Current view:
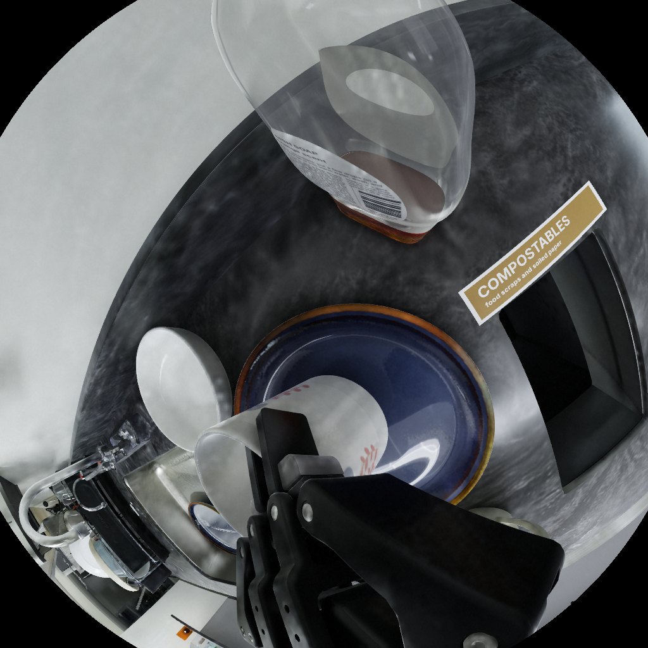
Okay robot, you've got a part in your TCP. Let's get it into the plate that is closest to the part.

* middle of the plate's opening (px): (353, 445)
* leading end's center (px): (335, 426)
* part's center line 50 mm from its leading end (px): (297, 460)
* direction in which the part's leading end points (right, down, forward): [0.48, -0.09, 0.87]
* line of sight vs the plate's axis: 36°
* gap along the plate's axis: 12.2 mm
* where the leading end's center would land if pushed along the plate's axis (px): (339, 419)
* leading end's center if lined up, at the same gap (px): (349, 454)

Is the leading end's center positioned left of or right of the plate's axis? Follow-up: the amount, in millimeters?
left, 19.0 mm

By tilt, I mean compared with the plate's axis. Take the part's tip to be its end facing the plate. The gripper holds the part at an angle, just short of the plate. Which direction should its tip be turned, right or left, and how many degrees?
Left, 10 degrees

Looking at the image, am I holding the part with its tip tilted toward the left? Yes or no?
No

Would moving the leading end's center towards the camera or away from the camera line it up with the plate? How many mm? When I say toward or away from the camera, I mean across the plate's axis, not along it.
away, 18.7 mm

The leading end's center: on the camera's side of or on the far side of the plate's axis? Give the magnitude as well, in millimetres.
camera's side, 18.7 mm
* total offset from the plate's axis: 26.7 mm
